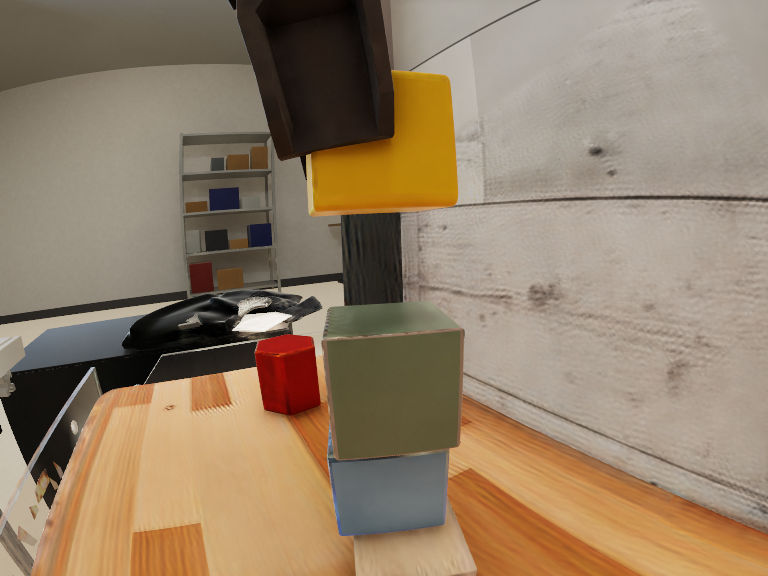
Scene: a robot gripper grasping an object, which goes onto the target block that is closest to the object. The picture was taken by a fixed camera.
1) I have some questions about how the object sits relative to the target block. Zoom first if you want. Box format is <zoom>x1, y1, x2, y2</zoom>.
<zoom>240, 70, 530, 360</zoom>
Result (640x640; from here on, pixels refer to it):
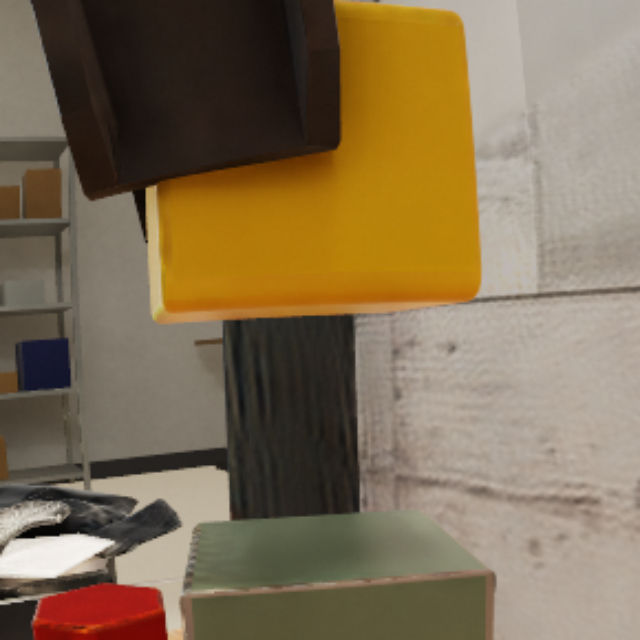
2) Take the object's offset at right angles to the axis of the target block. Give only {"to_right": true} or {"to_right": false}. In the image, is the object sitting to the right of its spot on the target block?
{"to_right": false}
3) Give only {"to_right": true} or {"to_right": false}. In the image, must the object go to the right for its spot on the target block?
{"to_right": true}
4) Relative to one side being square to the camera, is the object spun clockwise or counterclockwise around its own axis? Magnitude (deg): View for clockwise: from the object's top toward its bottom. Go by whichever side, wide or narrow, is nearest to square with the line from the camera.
Counterclockwise, 12°
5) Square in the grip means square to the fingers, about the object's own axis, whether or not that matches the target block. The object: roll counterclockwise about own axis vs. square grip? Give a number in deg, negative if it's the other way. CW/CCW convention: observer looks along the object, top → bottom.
9
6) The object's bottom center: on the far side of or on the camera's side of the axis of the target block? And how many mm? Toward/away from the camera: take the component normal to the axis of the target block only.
Camera's side, 0.3 mm
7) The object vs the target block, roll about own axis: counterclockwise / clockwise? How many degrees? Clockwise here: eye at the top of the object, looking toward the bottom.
Counterclockwise, 7°
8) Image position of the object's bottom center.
[297, 312]
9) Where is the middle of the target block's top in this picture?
[323, 542]
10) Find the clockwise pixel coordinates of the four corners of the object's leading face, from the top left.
[161, 312], [486, 300], [388, 313], [151, 325]
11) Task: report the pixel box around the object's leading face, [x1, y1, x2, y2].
[151, 300, 486, 325]
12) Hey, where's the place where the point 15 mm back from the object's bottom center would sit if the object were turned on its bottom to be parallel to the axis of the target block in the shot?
[291, 170]
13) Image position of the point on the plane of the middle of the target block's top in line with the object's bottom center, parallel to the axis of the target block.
[308, 544]
